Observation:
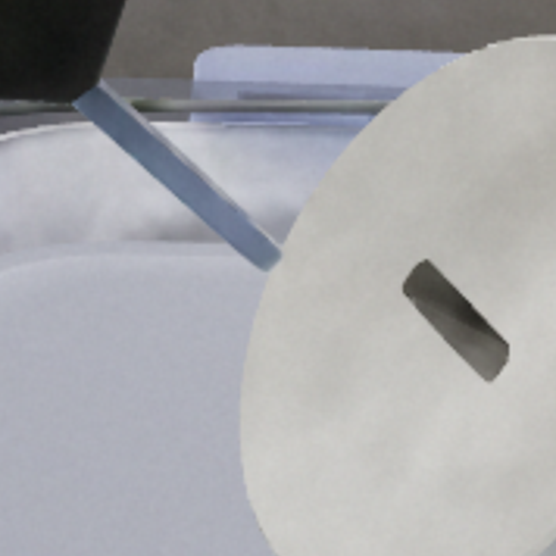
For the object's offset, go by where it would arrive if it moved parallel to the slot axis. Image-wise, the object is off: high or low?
Low

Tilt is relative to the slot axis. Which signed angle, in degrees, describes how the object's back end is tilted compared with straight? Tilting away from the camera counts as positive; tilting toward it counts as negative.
-6°

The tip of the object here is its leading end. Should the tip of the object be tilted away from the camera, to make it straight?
No

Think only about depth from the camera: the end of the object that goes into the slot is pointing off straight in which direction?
Away from the camera

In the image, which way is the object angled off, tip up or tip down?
Tip down

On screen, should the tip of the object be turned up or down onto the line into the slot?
up
